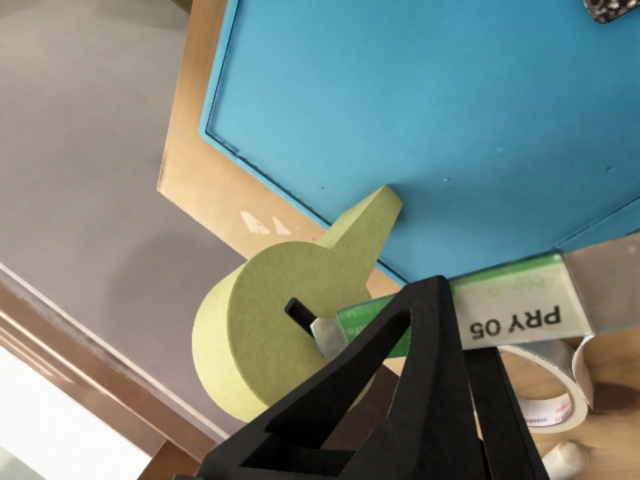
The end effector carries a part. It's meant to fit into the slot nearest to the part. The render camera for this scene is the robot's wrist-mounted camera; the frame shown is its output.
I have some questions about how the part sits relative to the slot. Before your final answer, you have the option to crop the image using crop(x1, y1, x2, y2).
crop(240, 230, 410, 400)
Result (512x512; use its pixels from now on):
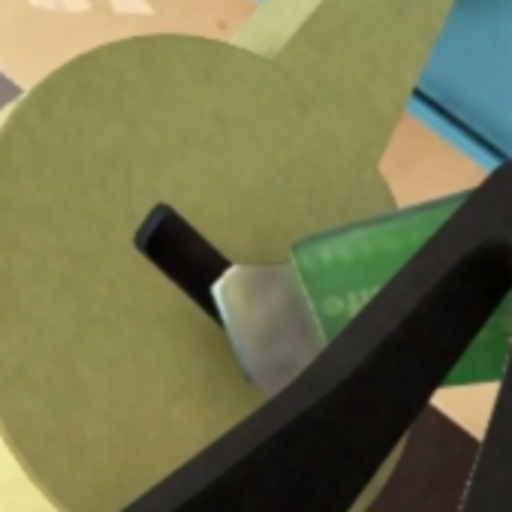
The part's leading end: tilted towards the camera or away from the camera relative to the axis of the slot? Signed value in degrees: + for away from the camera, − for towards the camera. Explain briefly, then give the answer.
Leading end at (228, 339)
20 mm back along its center line: (333, 319)
If it were straight, that would be at (314, 311)
The difference has a component of 16.3 px away from the camera
At about 6.39 px/mm, that's 16.3 / 6.39 = 2.6 mm
Its rear end leans asin(2.6 / 20) = 7° that way, so its leading end points towards the camera
Final answer: -7
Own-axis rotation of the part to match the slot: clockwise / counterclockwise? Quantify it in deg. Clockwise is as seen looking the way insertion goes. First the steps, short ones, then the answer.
Across its leading end, its midline runs from (205, 289) to (250, 389)
Matched to the slot, that would run from (193, 301) to (261, 375)
So it's rolled about 22° clockwise
Final answer: Counterclockwise, 22°
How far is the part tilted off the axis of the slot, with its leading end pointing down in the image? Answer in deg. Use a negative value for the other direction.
-5
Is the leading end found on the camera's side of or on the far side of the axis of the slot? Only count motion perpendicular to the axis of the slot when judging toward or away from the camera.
Camera's side
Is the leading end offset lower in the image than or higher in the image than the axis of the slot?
Lower
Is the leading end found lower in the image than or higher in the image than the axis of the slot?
Lower
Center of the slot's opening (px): (217, 286)
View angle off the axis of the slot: 34°
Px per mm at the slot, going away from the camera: 5.9
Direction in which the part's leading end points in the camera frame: [-0.66, 0.28, 0.70]
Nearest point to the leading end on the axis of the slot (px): (239, 278)
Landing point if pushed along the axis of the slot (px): (206, 345)
